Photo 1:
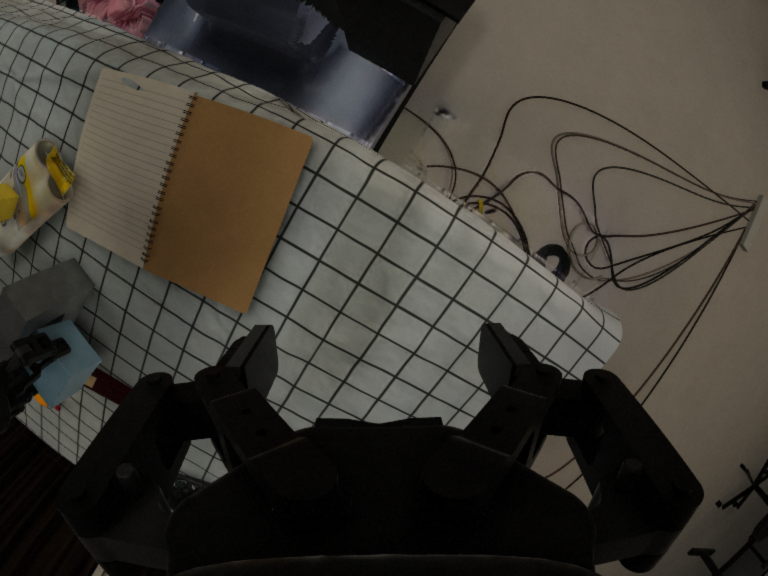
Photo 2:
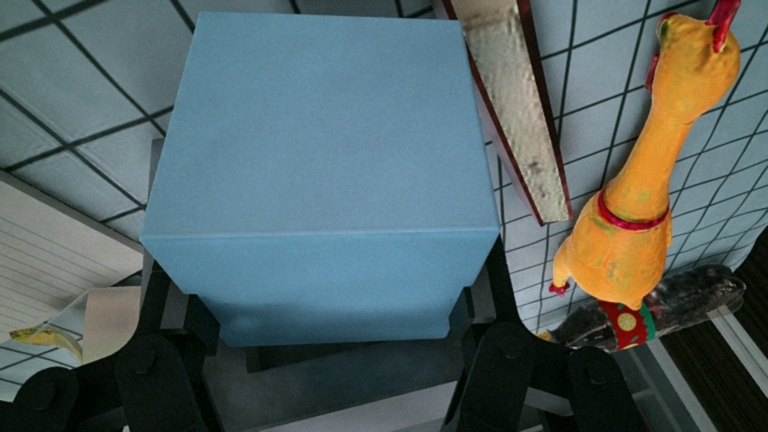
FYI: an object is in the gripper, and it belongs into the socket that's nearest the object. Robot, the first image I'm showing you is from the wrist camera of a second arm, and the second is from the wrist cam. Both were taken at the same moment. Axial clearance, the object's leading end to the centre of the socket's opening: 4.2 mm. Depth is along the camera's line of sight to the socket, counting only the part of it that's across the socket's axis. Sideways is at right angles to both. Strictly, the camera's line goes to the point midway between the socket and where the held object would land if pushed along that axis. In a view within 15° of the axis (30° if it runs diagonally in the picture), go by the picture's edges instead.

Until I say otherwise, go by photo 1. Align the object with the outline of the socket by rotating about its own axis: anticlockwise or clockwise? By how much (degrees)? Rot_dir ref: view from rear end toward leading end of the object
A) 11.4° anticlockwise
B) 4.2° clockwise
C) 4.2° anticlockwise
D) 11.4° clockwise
A
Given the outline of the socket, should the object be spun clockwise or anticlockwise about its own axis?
anticlockwise
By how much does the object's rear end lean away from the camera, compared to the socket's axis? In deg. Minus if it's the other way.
-3.0
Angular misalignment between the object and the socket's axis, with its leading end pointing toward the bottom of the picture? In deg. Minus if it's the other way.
-3.2
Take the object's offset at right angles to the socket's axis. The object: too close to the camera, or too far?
Too far
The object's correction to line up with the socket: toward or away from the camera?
Toward
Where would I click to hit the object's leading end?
[43, 341]
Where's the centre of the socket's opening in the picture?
[41, 338]
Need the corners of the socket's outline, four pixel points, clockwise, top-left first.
[29, 333], [66, 312], [51, 342], [18, 365]
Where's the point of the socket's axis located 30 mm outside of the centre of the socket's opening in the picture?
[55, 356]
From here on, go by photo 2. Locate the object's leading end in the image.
[339, 250]
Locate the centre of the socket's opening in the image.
[338, 258]
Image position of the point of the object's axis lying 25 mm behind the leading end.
[336, 212]
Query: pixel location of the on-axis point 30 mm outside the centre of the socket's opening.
[334, 208]
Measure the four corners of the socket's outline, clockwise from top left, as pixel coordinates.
[234, 202], [404, 174], [461, 324], [247, 374]
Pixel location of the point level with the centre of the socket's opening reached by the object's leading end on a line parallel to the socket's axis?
[339, 256]
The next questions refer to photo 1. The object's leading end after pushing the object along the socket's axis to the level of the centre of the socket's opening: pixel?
[41, 338]
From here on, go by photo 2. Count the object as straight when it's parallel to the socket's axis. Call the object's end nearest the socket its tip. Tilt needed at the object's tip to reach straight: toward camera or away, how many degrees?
Toward, 4.4°
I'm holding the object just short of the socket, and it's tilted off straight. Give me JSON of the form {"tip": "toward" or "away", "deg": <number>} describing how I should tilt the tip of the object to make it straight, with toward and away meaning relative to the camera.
{"tip": "toward", "deg": 4.4}
